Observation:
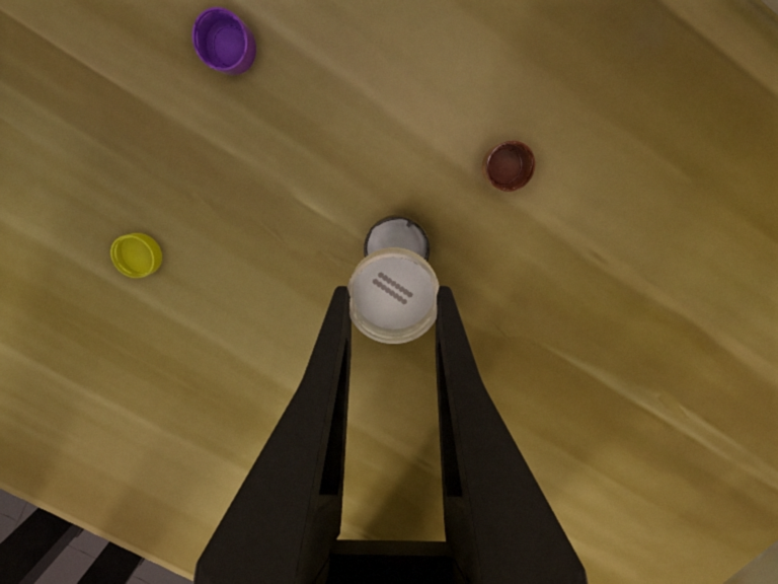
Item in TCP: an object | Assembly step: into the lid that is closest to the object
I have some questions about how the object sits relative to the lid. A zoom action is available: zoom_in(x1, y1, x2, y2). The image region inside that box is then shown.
zoom_in(250, 130, 470, 350)
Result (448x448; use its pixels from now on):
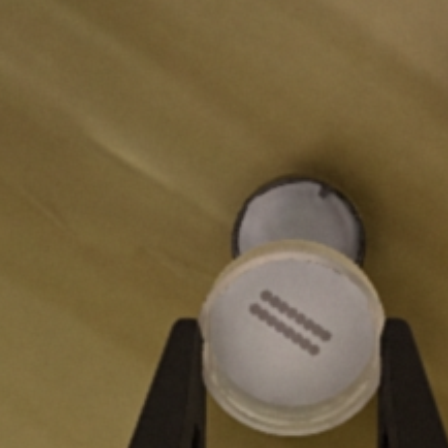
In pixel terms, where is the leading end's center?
(292, 326)
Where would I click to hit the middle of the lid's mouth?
(298, 245)
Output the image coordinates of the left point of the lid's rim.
(234, 245)
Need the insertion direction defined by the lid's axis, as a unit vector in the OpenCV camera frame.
[0.04, -0.30, 0.95]
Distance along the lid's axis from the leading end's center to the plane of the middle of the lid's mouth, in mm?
Can't tell exactly when looking along the axis: roughly 122 to 150 mm. A look from the side would settle it.
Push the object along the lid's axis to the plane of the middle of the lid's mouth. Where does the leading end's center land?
(302, 203)
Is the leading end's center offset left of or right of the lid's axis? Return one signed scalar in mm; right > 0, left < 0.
1
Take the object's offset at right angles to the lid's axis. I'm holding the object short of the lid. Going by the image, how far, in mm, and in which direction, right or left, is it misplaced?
1 mm, right
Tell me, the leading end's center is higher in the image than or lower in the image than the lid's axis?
Higher
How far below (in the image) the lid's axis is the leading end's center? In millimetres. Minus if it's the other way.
-13
